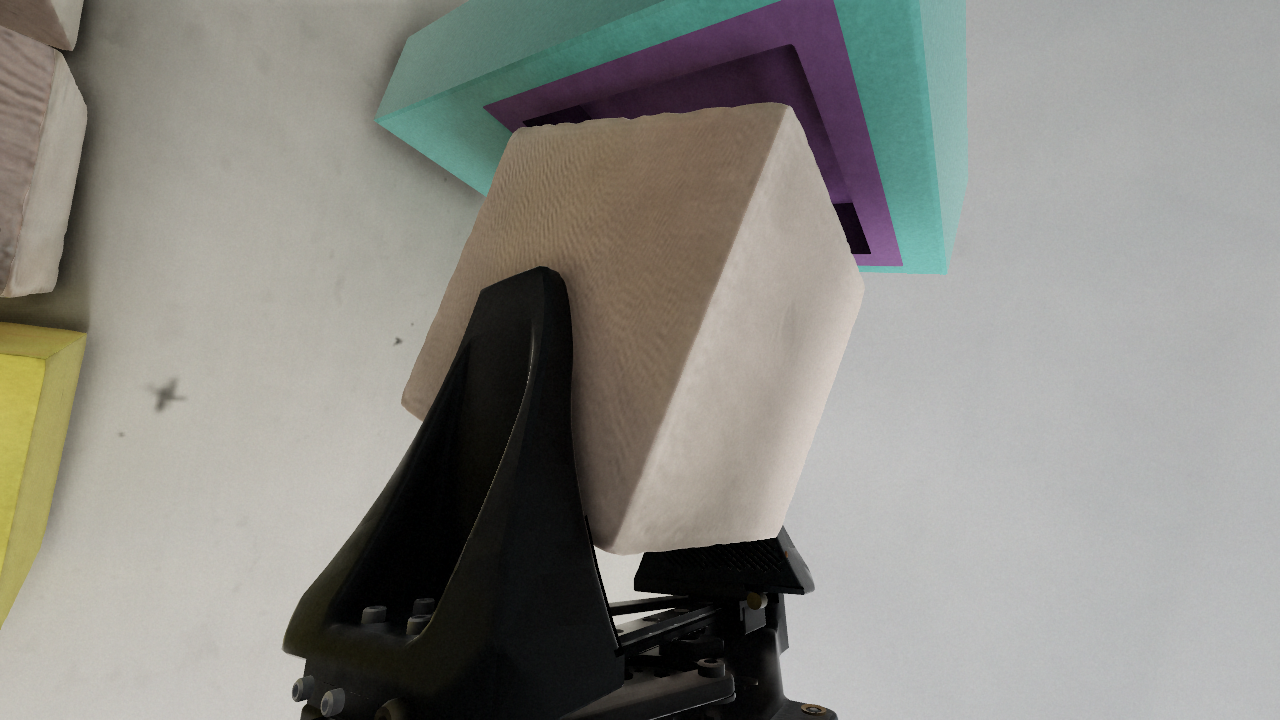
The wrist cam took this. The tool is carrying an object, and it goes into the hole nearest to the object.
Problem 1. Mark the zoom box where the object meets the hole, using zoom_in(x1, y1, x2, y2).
zoom_in(330, 0, 1000, 670)
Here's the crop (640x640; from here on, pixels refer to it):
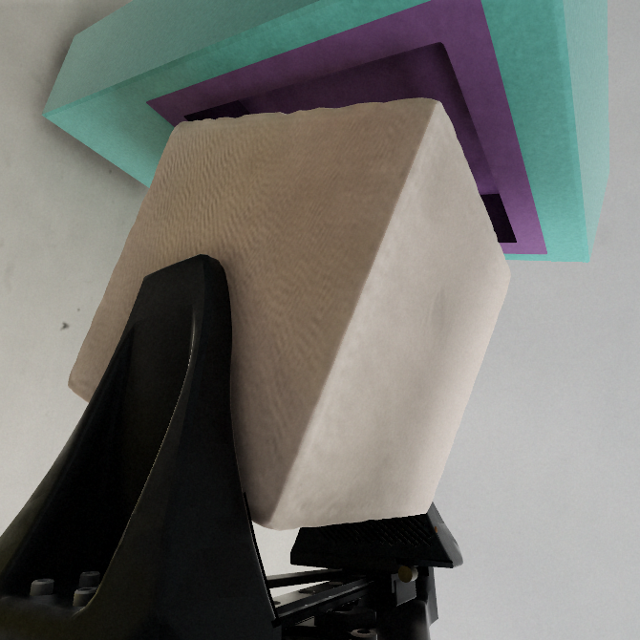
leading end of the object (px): (354, 201)
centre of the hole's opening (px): (358, 181)
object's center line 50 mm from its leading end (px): (295, 356)
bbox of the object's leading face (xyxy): [174, 89, 514, 273]
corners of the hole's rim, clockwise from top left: (180, 114), (443, 41), (517, 243), (322, 241)
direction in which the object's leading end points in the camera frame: [0.36, -0.93, 0.07]
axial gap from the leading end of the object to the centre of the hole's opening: 9.4 mm
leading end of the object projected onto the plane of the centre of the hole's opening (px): (363, 172)
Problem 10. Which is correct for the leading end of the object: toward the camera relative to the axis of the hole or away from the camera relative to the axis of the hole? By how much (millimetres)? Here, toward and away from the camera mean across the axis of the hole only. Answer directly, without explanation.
toward, 5.9 mm
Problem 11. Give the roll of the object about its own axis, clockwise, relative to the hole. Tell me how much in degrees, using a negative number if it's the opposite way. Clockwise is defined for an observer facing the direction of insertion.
1
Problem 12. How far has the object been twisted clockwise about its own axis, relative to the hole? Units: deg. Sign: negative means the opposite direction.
1
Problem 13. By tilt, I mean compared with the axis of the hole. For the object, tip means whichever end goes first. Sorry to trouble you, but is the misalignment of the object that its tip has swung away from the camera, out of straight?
No
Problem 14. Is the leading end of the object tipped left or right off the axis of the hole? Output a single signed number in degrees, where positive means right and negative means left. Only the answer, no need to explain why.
4
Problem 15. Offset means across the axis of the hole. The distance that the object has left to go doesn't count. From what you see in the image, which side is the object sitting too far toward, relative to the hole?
The right
